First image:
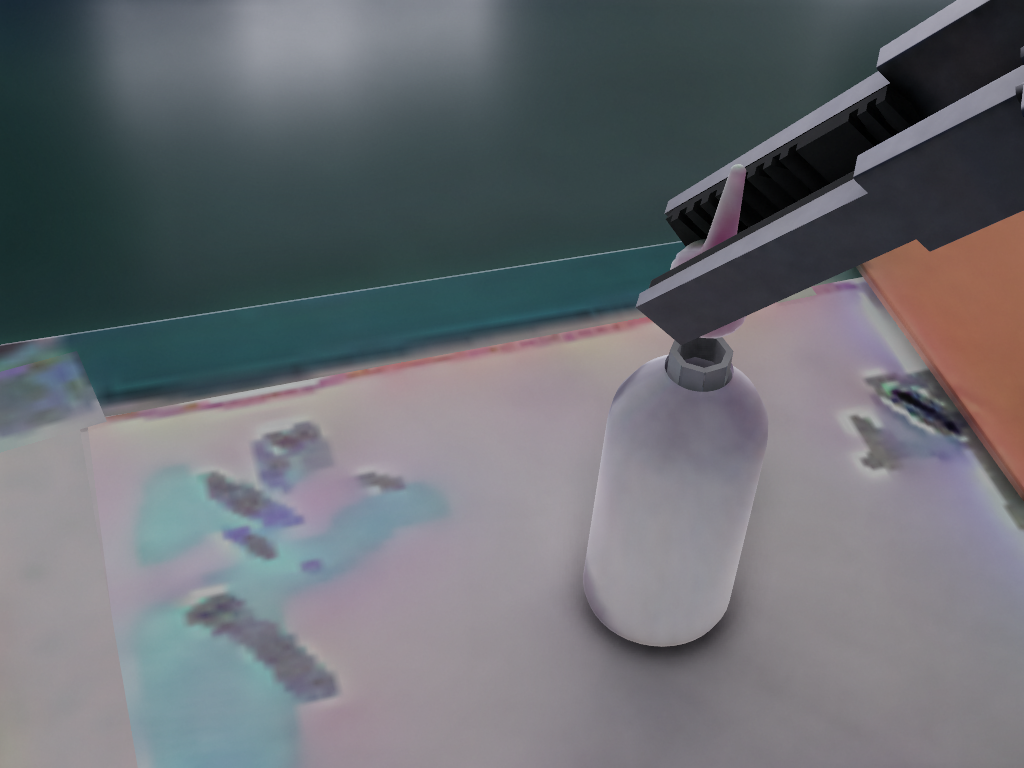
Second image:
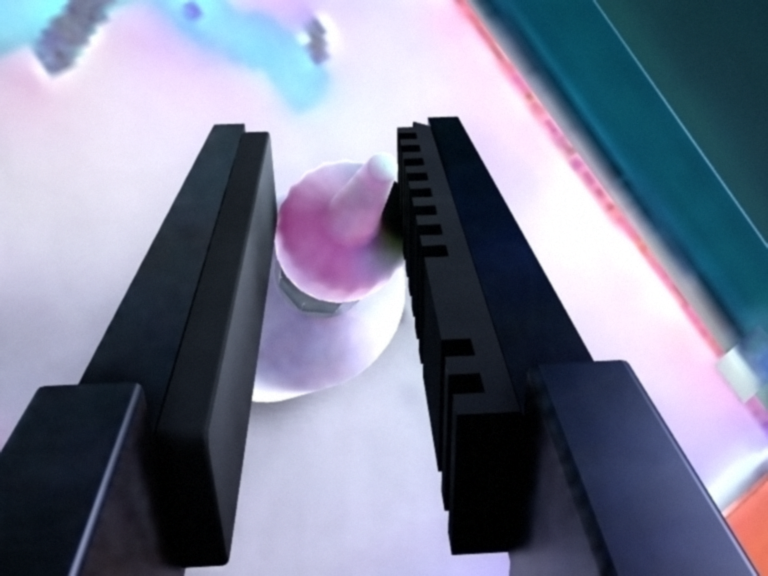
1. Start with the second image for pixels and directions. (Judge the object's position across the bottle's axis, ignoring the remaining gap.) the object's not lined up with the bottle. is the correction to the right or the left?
to the left
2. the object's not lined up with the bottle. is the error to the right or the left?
to the right
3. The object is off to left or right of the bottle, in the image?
Right
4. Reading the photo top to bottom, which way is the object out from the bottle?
Toward the top
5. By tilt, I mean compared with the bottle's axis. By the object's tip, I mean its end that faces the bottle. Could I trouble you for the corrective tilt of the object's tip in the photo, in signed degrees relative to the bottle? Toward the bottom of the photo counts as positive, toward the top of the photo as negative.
+3°
